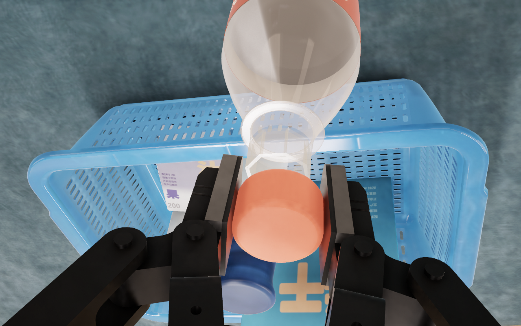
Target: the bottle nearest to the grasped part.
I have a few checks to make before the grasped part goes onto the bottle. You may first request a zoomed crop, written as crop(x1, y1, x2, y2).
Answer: crop(170, 120, 340, 290)
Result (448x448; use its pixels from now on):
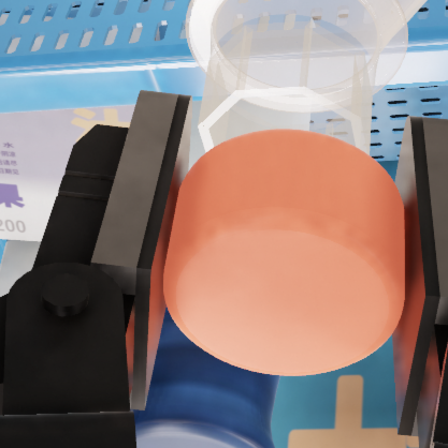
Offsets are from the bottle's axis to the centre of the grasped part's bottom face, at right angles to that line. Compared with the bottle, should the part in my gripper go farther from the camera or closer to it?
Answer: It should go farther from the camera.
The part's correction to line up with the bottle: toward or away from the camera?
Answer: Away
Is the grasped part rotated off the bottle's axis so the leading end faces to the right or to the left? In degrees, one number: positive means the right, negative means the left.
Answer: 0.0
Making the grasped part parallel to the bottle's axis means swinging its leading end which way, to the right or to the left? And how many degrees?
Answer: 0.0°
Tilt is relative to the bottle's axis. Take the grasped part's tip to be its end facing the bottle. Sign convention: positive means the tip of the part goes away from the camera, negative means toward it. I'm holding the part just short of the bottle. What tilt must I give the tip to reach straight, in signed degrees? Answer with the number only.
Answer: -6.9
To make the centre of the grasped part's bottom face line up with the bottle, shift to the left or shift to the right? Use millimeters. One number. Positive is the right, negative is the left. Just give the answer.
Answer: -1.7
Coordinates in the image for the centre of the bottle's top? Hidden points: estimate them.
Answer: [283, 145]
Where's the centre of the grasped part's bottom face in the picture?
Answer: [290, 207]
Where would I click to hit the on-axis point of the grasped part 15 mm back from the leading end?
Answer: [282, 294]
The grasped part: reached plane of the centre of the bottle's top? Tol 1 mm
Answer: no
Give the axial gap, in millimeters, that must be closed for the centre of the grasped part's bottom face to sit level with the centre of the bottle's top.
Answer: 13.4 mm
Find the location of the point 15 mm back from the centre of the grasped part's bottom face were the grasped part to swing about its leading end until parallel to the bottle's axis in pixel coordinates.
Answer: [282, 303]
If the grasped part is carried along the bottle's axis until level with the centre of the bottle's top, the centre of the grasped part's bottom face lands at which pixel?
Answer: [297, 131]
